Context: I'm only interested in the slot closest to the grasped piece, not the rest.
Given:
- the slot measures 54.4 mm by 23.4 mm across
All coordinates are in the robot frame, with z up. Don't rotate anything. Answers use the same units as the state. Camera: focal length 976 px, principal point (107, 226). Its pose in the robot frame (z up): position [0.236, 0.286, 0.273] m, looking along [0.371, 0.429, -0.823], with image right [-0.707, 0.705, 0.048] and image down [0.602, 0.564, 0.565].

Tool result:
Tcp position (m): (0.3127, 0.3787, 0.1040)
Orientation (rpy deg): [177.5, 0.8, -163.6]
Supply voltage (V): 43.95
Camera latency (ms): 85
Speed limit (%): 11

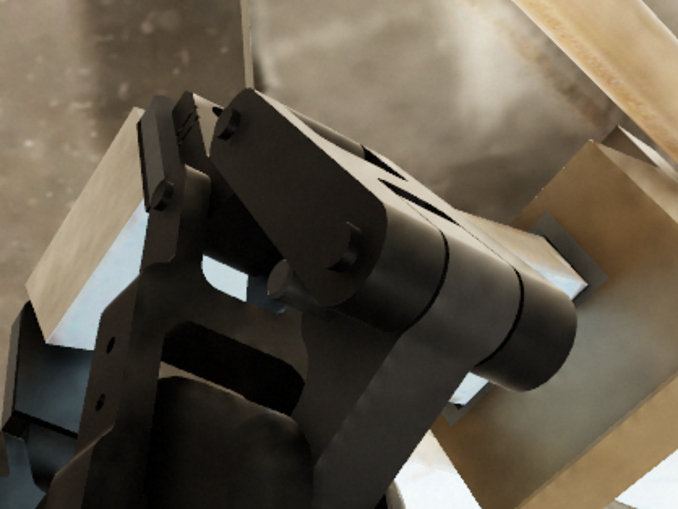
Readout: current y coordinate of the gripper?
0.3787
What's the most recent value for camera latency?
85 ms
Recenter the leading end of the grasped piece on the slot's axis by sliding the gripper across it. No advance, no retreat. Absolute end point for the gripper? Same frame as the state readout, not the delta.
(0.3152, 0.3784, 0.1007)
